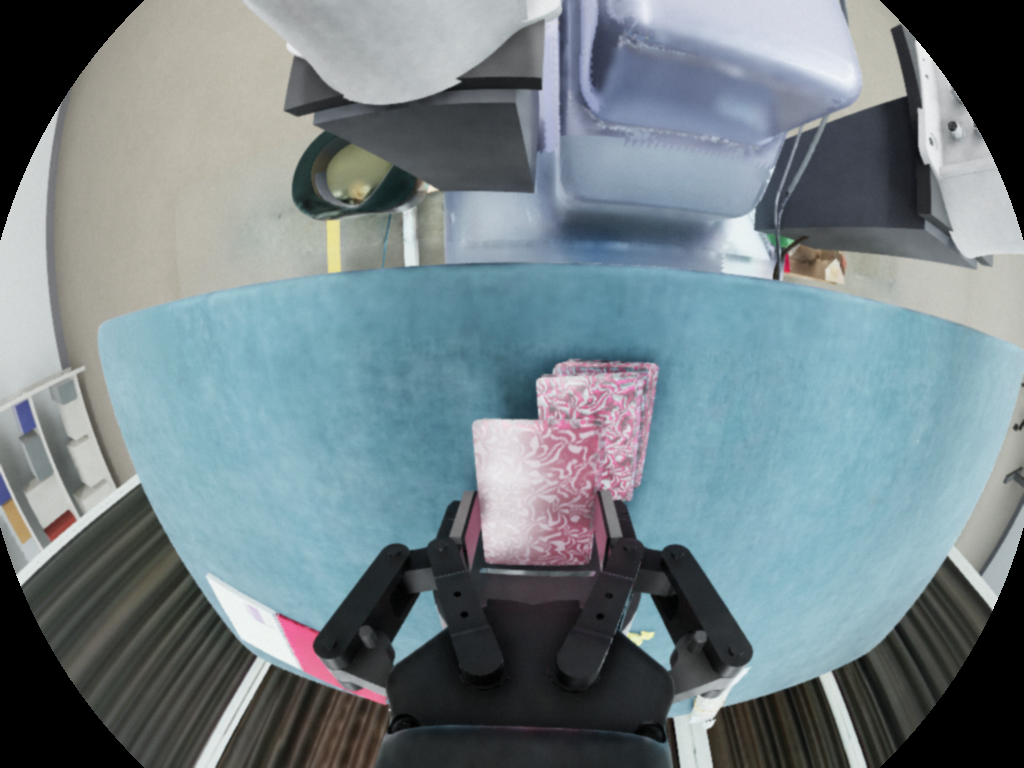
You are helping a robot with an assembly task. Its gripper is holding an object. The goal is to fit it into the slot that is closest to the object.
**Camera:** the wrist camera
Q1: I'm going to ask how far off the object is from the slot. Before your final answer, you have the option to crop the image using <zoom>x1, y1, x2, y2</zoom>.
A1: <zoom>420, 380, 660, 620</zoom>
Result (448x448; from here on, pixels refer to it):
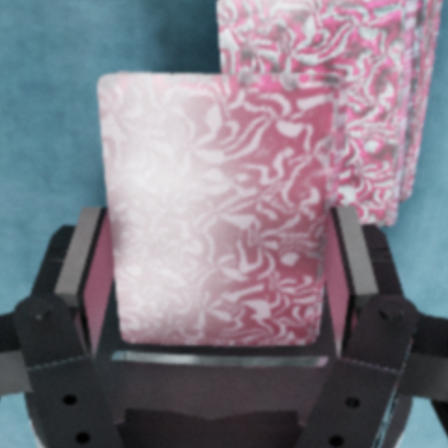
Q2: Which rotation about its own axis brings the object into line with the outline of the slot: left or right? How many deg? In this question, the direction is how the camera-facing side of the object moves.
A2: Left, 1°
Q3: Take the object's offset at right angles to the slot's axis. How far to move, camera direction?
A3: 4 mm toward the camera.
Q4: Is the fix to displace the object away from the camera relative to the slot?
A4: No
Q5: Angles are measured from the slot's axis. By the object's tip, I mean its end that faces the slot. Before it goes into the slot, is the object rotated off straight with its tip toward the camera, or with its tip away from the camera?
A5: It's rotated with its tip toward the camera.
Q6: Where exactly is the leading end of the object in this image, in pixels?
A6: (220, 345)
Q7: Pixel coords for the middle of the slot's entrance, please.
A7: (219, 360)
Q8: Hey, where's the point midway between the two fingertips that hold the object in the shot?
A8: (218, 241)
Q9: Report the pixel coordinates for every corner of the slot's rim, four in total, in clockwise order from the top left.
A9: (120, 351), (319, 357), (320, 365), (119, 359)
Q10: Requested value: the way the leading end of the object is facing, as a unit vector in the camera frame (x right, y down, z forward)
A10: [0.02, 0.95, 0.31]
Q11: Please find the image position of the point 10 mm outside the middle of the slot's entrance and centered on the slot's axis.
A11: (220, 339)
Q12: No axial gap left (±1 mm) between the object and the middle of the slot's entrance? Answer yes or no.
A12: No
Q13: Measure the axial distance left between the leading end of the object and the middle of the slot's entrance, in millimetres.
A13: 3 mm
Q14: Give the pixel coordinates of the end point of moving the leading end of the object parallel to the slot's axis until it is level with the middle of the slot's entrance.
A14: (220, 352)
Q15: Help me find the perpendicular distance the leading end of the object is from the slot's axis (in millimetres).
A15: 4 mm
